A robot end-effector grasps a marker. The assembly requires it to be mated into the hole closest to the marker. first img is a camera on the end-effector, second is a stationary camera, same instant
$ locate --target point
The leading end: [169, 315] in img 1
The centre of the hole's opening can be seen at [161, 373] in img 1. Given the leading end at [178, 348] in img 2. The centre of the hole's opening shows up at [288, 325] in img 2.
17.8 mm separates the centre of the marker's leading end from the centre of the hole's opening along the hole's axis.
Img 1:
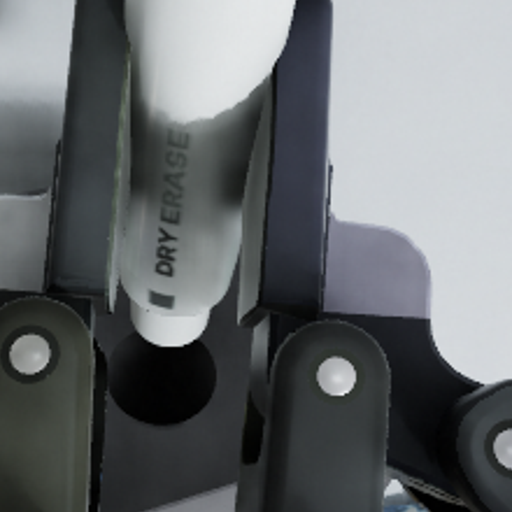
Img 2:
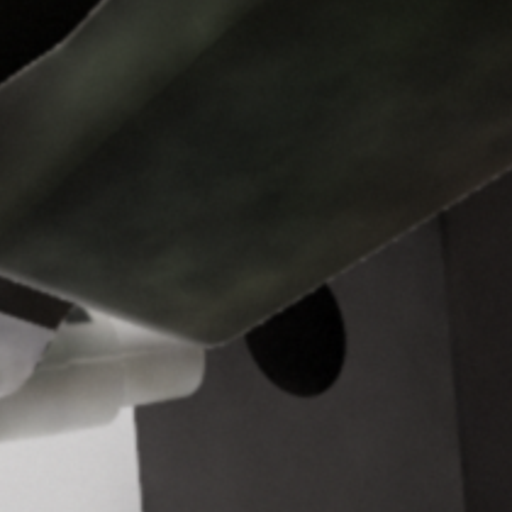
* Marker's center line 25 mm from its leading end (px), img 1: [180, 228]
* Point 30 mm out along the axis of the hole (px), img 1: [169, 285]
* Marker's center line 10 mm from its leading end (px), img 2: [116, 356]
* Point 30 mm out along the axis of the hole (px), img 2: [106, 349]
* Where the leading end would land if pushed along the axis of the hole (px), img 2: [283, 334]
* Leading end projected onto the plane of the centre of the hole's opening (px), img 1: [164, 365]
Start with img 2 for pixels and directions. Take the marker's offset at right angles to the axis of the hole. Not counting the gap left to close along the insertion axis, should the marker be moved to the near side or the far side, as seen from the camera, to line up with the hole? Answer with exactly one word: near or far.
near
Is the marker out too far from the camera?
Yes
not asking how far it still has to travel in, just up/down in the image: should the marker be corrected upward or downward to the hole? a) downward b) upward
b
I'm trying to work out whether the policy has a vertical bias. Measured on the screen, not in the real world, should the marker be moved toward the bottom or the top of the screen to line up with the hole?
Top
